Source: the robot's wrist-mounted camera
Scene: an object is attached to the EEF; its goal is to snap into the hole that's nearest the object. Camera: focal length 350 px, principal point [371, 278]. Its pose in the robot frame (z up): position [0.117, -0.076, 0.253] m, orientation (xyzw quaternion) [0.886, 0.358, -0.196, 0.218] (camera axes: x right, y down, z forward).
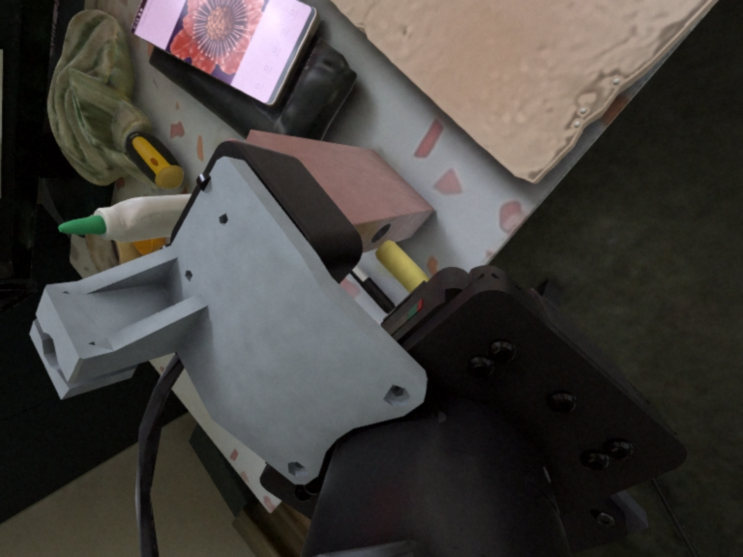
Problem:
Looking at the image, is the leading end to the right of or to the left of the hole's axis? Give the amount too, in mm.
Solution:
4.6 mm left
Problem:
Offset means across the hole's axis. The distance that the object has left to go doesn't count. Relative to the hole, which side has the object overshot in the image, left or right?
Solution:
Left
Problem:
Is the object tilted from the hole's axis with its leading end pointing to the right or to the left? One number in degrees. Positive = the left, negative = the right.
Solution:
0
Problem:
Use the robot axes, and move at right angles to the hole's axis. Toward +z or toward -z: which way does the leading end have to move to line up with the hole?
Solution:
-z
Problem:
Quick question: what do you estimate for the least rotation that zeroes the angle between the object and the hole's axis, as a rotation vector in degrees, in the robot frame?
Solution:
[0, -4, 2]
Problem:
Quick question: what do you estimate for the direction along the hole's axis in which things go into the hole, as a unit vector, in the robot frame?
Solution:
[-1.00, 0.00, 0.00]
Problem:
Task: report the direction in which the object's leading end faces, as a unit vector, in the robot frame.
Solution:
[-1.00, 0.03, 0.07]
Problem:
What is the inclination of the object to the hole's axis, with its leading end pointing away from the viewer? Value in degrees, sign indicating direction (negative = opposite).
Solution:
-5
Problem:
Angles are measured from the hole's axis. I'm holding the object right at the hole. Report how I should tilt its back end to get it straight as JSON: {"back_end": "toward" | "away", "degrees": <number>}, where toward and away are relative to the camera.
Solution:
{"back_end": "toward", "degrees": 5}
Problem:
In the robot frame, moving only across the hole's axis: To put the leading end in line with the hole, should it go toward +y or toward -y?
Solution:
+y
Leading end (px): [381, 246]
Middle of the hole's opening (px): [381, 233]
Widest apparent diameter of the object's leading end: 22 px
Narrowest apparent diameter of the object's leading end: 3 px
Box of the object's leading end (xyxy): [373, 239, 389, 254]
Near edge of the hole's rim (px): [378, 230]
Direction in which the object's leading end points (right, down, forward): [-0.68, -0.72, 0.11]
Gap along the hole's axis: 6.2 mm
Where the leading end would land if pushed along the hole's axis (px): [373, 238]
